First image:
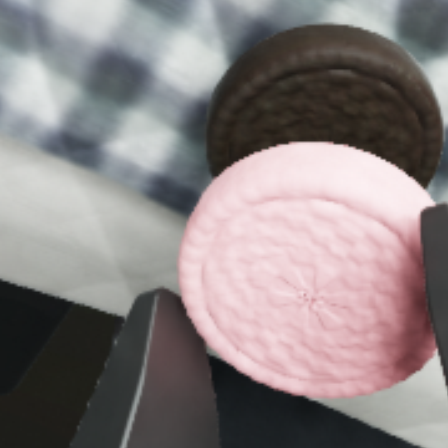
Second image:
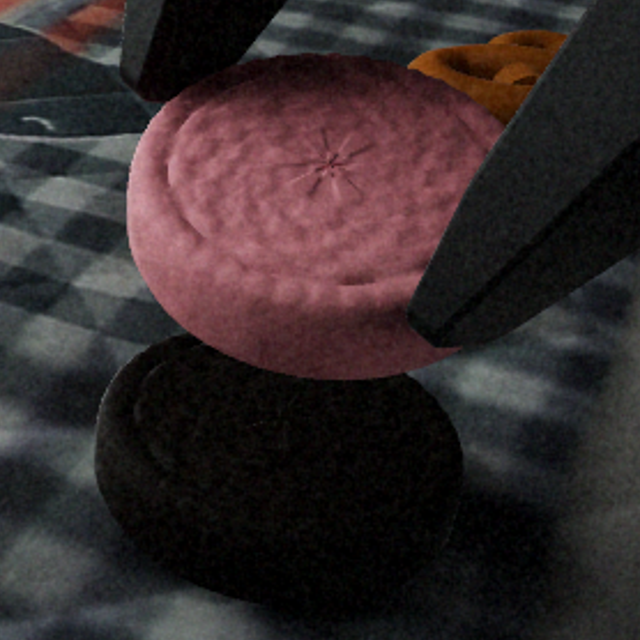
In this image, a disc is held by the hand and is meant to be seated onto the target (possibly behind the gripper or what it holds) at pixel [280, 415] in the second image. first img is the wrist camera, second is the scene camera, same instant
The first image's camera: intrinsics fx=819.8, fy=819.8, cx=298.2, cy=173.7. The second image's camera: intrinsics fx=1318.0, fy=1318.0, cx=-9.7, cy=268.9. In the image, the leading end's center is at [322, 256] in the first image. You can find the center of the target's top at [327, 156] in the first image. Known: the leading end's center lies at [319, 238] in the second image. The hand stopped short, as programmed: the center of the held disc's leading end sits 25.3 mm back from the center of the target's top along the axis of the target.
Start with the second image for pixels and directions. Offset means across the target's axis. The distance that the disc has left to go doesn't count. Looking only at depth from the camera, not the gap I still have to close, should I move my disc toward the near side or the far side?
Toward the far side.
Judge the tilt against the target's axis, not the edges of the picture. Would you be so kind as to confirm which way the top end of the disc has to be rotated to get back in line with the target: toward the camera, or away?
Away
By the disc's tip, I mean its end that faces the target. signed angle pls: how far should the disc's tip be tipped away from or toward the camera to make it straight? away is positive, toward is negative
-16°
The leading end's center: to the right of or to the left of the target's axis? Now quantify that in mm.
1.0 mm right
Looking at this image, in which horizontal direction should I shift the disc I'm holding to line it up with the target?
To the left.
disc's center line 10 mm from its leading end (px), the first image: [310, 299]
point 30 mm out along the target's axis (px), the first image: [346, 278]
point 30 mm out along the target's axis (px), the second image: [319, 183]
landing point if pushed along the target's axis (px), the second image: [286, 431]
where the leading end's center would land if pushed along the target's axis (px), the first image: [309, 157]
